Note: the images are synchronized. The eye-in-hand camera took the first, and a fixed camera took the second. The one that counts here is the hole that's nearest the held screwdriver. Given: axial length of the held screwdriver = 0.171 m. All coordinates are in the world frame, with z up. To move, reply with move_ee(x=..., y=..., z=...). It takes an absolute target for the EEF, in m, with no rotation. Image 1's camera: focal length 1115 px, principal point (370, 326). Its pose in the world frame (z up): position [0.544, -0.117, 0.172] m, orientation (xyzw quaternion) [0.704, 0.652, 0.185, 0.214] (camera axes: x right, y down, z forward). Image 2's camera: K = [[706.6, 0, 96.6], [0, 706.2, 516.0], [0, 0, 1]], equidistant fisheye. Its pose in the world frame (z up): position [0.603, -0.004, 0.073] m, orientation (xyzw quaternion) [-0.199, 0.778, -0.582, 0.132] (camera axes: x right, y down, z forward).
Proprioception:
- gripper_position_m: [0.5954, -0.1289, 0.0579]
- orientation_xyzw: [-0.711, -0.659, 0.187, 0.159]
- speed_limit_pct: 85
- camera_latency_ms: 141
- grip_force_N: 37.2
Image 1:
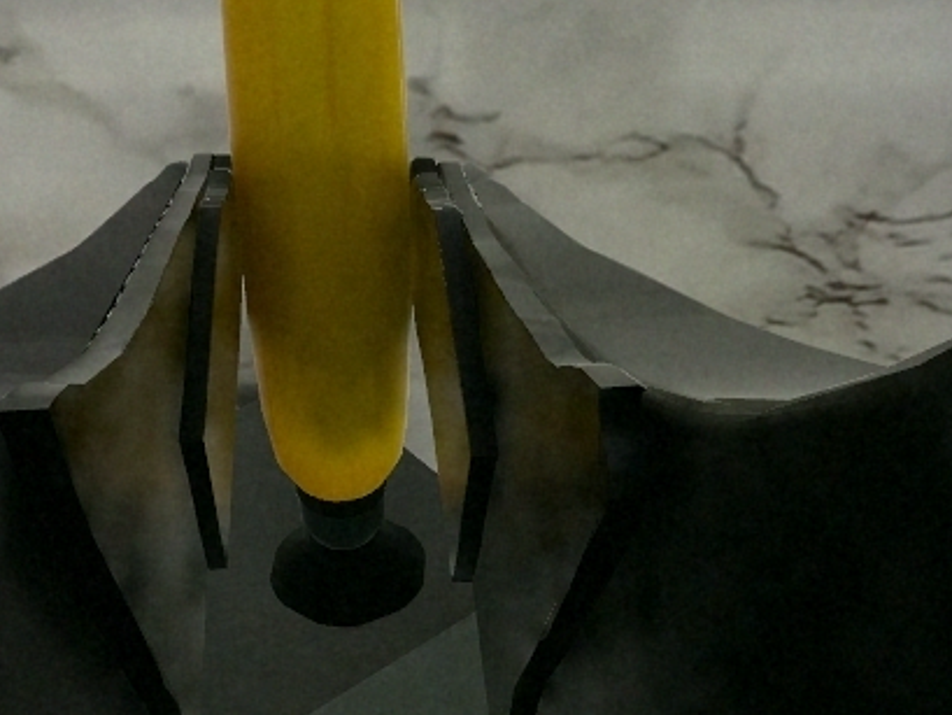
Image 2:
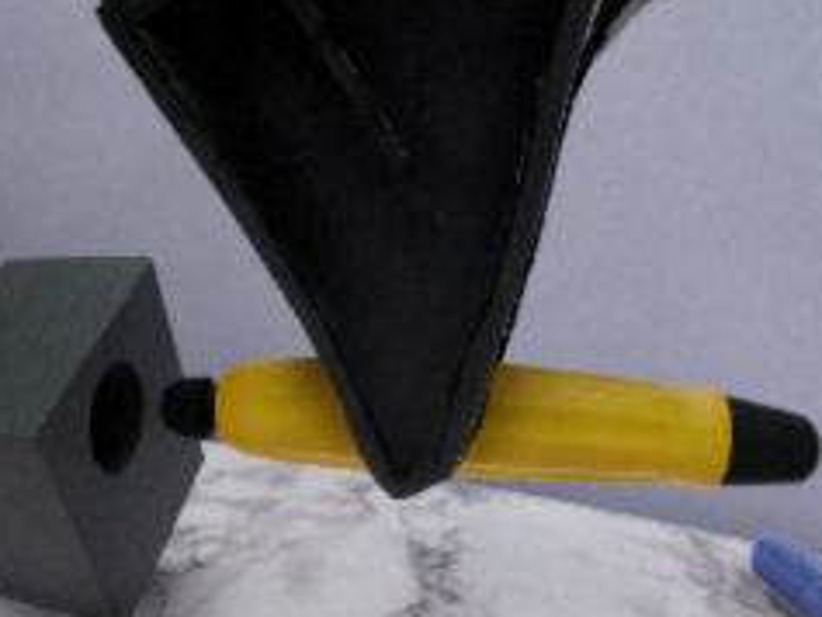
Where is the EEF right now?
[0.5954, -0.1289, 0.0579]
